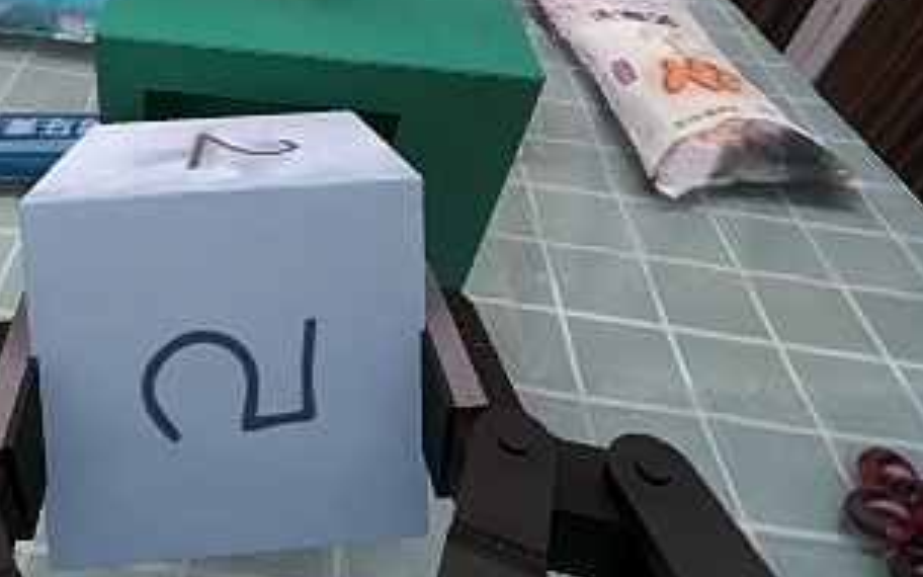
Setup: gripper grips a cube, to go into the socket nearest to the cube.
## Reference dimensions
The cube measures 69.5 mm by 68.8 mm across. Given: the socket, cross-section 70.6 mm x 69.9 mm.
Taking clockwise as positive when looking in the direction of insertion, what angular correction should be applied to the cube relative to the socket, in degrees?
7°
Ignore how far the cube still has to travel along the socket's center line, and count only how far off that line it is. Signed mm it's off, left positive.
8 mm
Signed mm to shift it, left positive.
-8 mm
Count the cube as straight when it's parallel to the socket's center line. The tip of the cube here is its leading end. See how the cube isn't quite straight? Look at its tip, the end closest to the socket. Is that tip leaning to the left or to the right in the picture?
Left
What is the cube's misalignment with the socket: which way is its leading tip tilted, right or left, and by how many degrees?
Left, 3 degrees
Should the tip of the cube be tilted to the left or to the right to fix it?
The tip should be tilted to the right.
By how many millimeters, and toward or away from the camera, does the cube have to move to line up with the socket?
3 mm away from the camera.
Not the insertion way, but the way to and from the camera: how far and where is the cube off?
3 mm too close to the camera
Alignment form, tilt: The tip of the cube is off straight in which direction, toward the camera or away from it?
The tip is off straight by 30° away from the camera.
